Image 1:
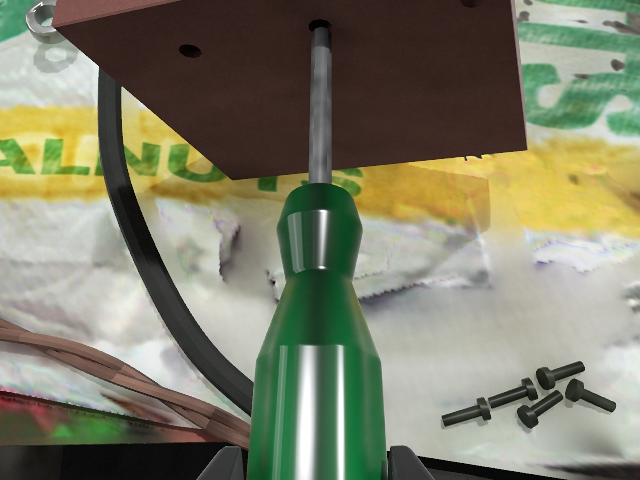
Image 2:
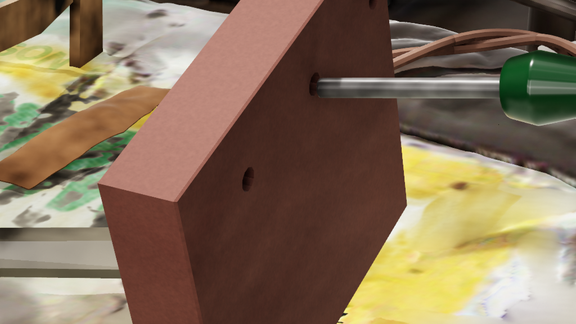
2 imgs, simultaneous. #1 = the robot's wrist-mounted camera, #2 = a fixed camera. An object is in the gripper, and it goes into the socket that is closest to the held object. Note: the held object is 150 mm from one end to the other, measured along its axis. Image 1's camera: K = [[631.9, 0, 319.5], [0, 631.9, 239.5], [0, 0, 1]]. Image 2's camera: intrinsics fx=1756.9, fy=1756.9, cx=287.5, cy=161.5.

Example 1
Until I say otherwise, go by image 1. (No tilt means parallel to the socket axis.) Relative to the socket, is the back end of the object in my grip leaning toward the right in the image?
Yes
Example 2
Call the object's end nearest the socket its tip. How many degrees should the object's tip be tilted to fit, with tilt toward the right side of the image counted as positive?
2°
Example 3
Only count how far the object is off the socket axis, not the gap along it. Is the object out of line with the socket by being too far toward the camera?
No
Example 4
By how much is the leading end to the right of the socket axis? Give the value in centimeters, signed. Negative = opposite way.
0.0
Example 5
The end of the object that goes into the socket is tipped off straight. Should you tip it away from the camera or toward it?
toward
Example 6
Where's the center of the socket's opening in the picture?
(320, 27)
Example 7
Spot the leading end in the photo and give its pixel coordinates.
(321, 33)
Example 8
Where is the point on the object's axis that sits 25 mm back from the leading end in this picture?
(320, 111)
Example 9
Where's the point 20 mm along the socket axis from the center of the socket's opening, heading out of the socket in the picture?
(316, 97)
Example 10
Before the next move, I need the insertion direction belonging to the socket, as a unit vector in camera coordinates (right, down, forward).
[0.05, -0.95, 0.31]
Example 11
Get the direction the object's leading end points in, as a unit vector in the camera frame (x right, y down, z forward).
[0.01, -0.88, 0.48]
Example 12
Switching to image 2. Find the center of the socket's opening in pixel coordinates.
(314, 84)
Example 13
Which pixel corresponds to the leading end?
(319, 87)
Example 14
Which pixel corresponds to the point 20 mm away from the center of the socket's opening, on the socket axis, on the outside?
(388, 99)
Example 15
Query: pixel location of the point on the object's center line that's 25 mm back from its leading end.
(413, 88)
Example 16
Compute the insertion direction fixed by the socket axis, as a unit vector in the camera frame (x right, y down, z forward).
[-0.90, -0.20, 0.39]
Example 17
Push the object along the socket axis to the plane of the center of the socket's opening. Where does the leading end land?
(314, 86)
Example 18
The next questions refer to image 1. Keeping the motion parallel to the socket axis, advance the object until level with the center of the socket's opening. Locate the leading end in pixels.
(321, 29)
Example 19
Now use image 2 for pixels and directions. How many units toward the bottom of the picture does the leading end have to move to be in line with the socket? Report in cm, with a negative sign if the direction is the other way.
-0.1
